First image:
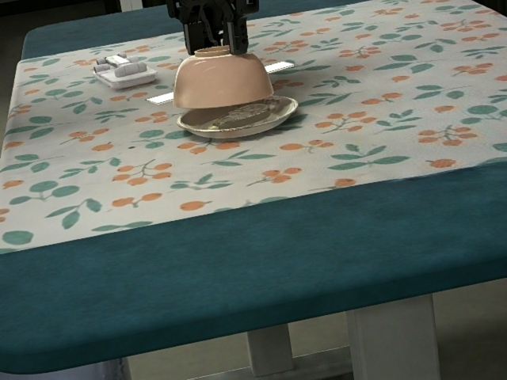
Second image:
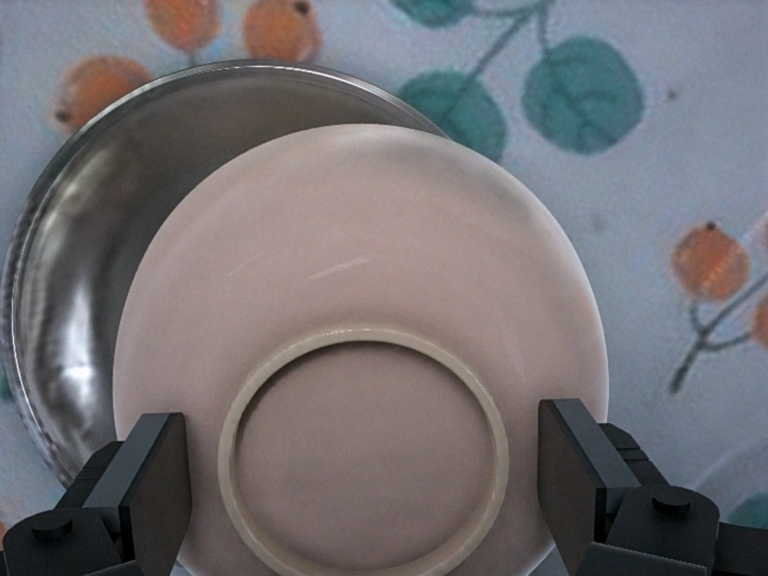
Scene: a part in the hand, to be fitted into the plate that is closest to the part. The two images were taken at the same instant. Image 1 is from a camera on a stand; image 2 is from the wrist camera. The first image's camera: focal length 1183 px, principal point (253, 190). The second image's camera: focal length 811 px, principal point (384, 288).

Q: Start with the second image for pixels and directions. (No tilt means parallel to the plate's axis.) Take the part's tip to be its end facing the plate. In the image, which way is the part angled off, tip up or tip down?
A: Tip up
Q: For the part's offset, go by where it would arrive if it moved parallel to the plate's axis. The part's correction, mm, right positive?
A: -27.3 mm
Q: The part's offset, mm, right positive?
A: 27.3 mm
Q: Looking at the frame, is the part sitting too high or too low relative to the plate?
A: Too low
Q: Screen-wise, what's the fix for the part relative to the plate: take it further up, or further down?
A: Take it further up on the screen.
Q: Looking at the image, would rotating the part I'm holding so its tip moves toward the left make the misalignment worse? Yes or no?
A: Yes
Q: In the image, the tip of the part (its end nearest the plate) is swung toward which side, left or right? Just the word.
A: left
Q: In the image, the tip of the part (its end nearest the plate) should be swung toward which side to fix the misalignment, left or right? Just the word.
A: right
